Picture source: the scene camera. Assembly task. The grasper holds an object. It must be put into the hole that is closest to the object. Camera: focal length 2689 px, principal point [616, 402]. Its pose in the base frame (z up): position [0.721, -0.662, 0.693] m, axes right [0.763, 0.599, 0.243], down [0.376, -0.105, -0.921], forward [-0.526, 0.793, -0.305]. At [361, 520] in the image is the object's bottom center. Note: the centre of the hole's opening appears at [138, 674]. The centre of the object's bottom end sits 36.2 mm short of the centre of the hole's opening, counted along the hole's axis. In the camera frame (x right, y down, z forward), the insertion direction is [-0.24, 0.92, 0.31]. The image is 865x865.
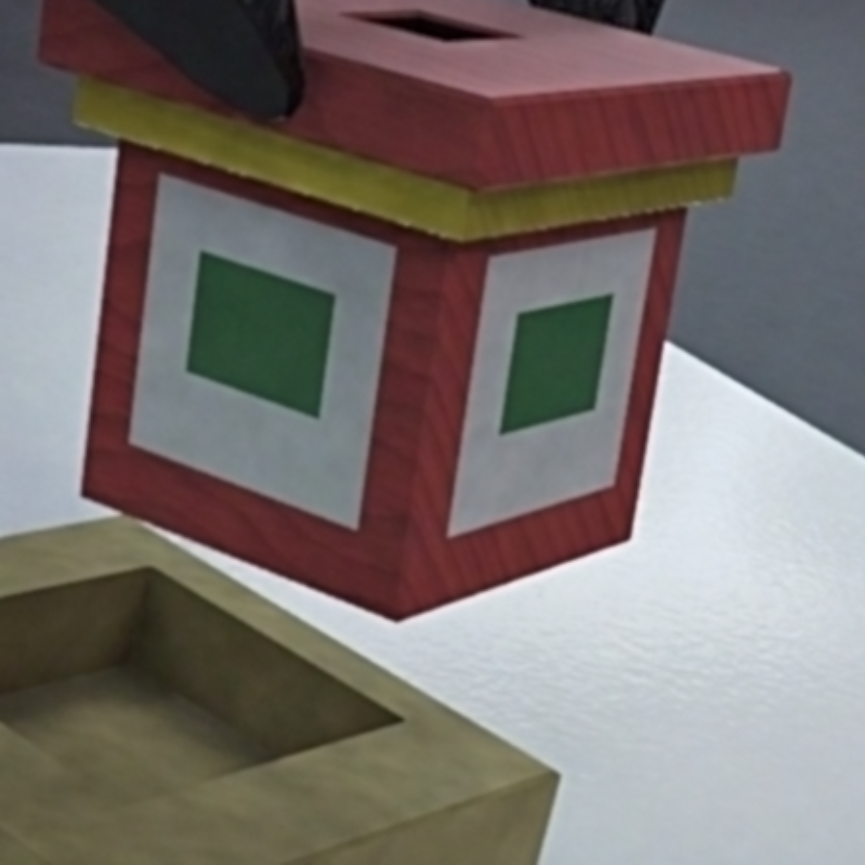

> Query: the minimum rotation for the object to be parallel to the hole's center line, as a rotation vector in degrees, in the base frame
[-1, 6, 0]

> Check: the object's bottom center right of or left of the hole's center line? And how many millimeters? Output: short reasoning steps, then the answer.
Bottom at [361, 520], hole at [138, 674]
Gap along the axis ≈ 36.2 mm
Pushed straight in, it lands at [306, 755]
Its miss has a component of 181.4 px right
Scale that way ≈ 7.1 px/mm
Offset = 181.4 / 7.1 = 25.5 mm
Final answer: Right, 25.5 mm

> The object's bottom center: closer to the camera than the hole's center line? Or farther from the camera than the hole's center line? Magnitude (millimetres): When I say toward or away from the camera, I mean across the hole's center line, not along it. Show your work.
Bottom at [361, 520], hole at [138, 674]
Gap along the axis ≈ 36.2 mm
Pushed straight in, it lands at [306, 755]
Its miss has a component of 46.1 px closer to the camera
Scale that way ≈ 3.14 px/mm
Offset = 46.1 / 3.14 = 14.7 mm
Final answer: Closer, 14.7 mm

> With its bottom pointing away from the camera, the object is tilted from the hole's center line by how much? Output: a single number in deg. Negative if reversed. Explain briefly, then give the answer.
If it were straight, the object would be seen about 68° from end-on
It's seen about 71° from end-on
Its top leans 71 - 68 = 3° farther from the camera, so its bottom points closer to the camera
Final answer: -3

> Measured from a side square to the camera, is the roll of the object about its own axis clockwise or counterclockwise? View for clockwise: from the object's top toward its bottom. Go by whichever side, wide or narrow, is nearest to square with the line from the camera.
Clockwise

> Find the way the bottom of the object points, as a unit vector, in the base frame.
[0.10, 0.02, -1.00]

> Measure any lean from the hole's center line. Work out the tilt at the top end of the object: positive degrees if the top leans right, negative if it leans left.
-5°

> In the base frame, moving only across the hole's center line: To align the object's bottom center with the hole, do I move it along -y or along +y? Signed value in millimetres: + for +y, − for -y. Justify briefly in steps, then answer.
Move right ≈ -25.5 mm, along [0.76, 0.65, 0.00]
Move farther from the camera ≈ 14.7 mm, along [-0.65, 0.76, 0.00]
y: -25.5 × 0.65 + 14.7 × 0.76 = -5.4 mm
Final answer: -5.4

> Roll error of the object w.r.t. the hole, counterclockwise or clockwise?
Counterclockwise

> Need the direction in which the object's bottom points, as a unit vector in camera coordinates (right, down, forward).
[-0.16, 0.95, 0.27]

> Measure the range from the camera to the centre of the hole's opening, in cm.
39.5 cm

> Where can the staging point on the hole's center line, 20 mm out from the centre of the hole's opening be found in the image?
[165, 548]

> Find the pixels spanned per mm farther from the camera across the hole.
3.0

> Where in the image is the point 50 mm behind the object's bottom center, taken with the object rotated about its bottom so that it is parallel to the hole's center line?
[444, 171]

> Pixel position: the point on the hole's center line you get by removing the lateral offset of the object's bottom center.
[187, 443]

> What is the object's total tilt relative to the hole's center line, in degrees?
6°
